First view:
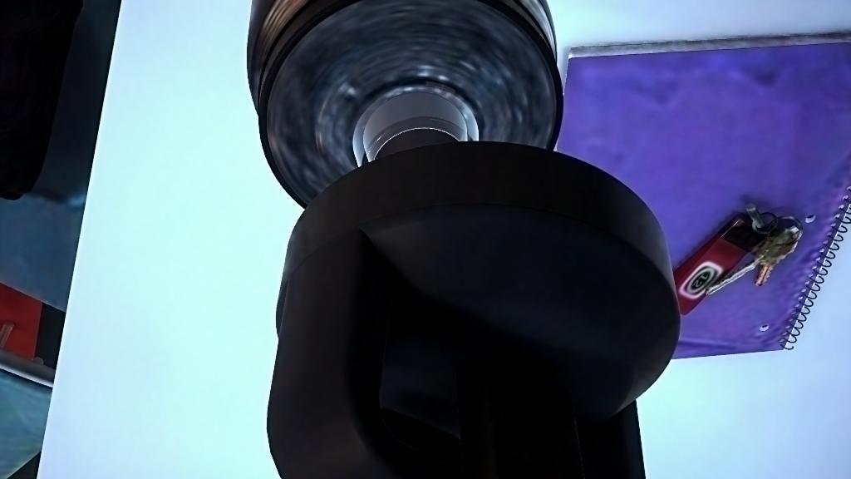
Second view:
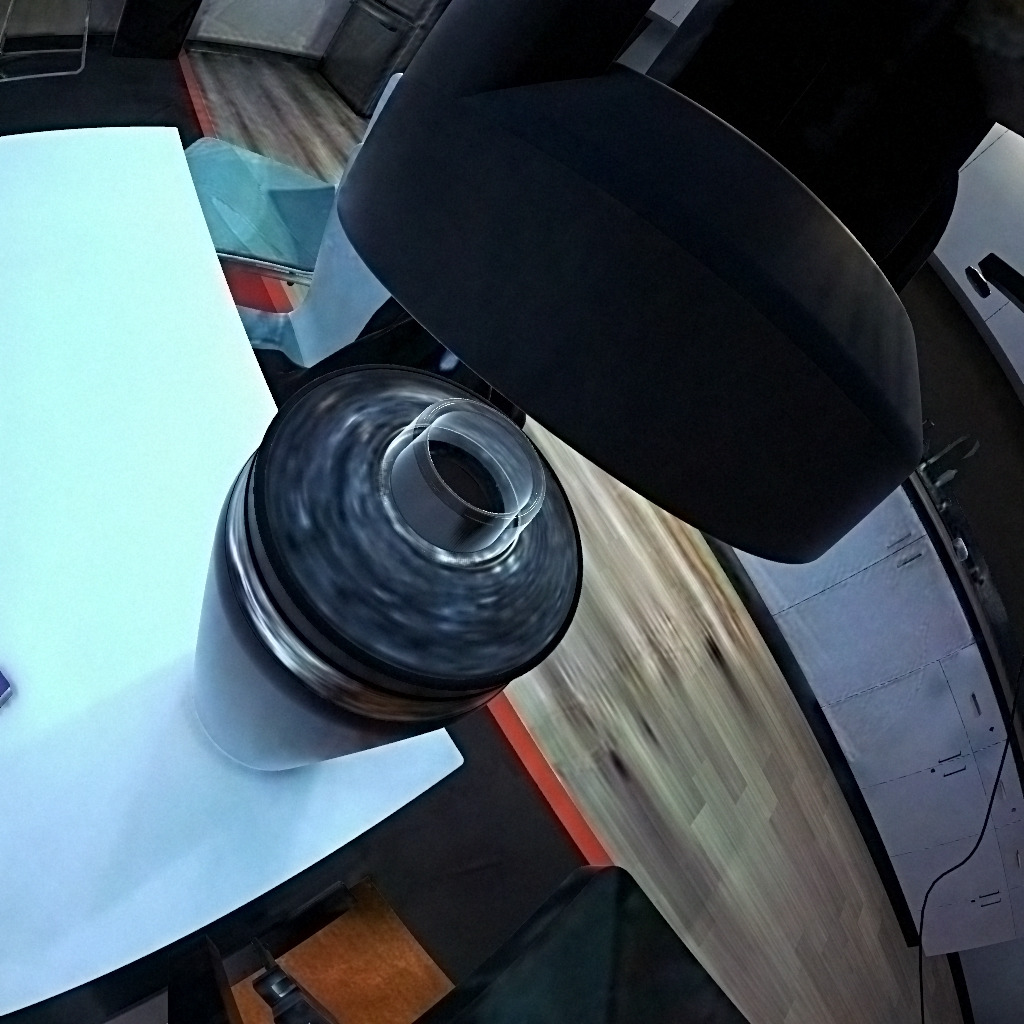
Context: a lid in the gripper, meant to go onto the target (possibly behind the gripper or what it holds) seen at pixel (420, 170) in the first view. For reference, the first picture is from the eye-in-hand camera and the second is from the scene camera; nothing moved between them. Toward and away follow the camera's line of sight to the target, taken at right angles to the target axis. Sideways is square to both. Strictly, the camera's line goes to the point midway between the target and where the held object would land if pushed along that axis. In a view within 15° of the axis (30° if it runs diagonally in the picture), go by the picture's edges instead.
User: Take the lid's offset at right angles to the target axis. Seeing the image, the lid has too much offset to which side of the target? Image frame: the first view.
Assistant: The right

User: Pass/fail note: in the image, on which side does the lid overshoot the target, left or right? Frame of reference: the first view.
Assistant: Right

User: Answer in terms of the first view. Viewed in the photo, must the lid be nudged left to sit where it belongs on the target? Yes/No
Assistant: Yes

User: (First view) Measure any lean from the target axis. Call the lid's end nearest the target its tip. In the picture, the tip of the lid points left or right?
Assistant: right

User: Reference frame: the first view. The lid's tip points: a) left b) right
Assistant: b

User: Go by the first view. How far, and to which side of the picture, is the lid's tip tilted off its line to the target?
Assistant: 9.5° to the right

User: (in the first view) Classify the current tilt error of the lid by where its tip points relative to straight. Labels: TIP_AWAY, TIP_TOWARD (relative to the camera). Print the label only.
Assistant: TIP_TOWARD
